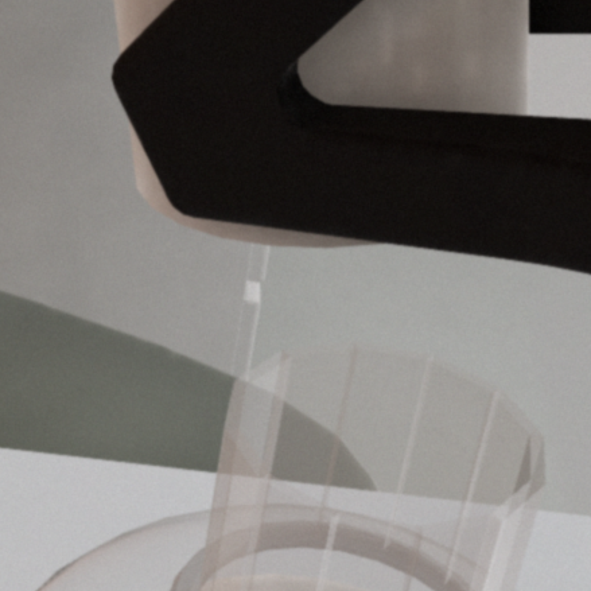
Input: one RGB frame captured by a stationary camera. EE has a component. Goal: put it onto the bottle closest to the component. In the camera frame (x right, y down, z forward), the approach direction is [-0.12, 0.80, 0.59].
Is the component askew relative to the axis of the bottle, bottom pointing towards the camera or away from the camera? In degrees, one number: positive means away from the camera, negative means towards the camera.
-2
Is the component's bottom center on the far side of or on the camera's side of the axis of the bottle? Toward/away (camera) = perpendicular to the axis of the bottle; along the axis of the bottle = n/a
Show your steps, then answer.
Bottom at (329, 163), bottle at (386, 431)
Gap along the axis ≈ 24.0 mm
Pushed straight on, it lands at (290, 373)
Its miss has a component of 37.3 px away from the camera
Scale that way ≈ 5.5 px/mm
Offset = 37.3 / 5.5 = 6.8 mm
=> far side
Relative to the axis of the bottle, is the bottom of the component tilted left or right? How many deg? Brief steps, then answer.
Bottom at (329, 163)
10 mm back along its center line: (324, 62)
If it were straight, that would be at (346, 65)
The difference has a component of 23.3 px left
At about 10.93 px/mm, that's 23.3 / 10.93 = 2.1 mm
Its back end leans asin(2.1 / 10) = 12° that way, so its bottom points right
=> right, 12 degrees
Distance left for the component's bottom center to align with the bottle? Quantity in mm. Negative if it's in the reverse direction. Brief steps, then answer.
Bottom at (329, 163), bottle at (386, 431)
Gap along the axis ≈ 24.0 mm
Pushed straight on, it lands at (290, 373)
Its miss has a component of 105.6 px left
Scale that way ≈ 9.99 px/mm
Offset = 105.6 / 9.99 = 10.6 mm
=> -10.6
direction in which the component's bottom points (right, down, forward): [0.09, 0.84, 0.53]
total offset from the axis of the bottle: 12.6 mm
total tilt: 13 degrees
